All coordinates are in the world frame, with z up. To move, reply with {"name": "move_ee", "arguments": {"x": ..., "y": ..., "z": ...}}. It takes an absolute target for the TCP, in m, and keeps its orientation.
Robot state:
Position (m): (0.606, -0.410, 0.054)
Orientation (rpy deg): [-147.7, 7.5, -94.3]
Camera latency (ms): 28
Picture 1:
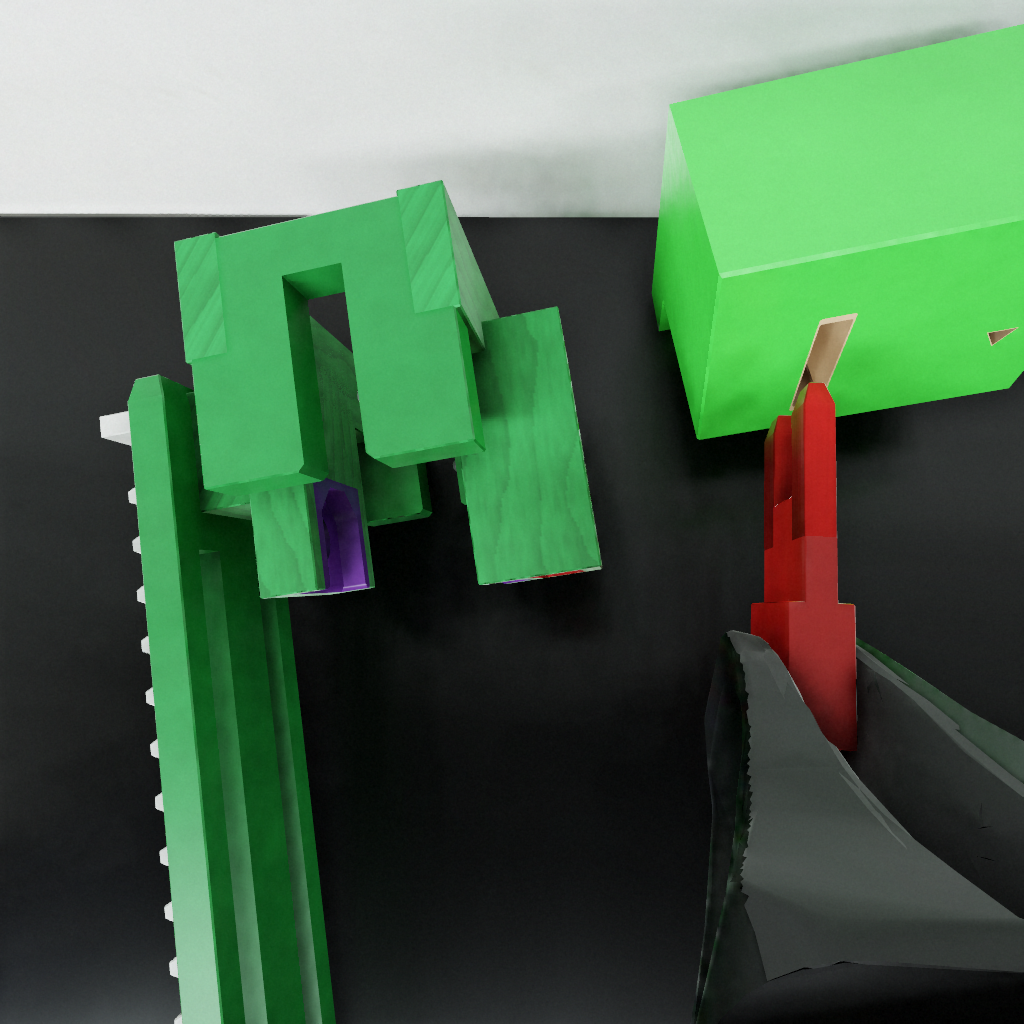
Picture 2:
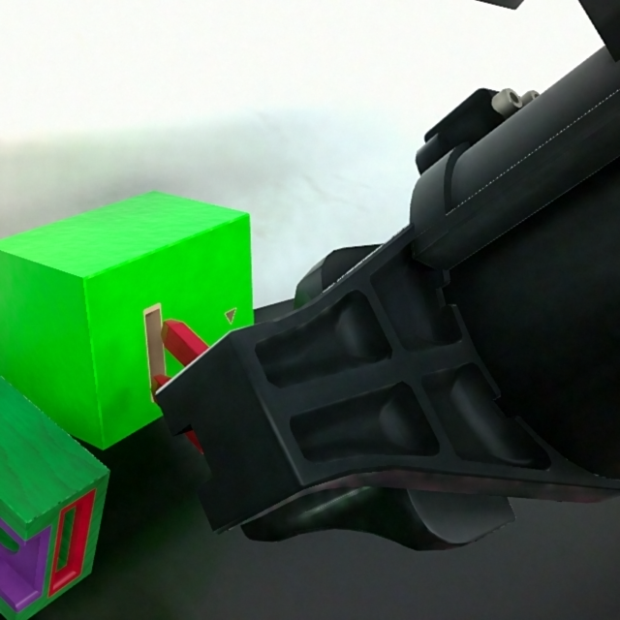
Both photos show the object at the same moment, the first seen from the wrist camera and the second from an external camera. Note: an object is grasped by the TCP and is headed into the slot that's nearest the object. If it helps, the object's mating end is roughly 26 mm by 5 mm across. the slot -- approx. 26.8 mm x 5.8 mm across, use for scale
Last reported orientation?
[-147.7, 7.5, -94.3]
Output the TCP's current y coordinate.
-0.410
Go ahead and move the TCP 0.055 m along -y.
{"name": "move_ee", "arguments": {"x": 0.606, "y": -0.465, "z": 0.054}}
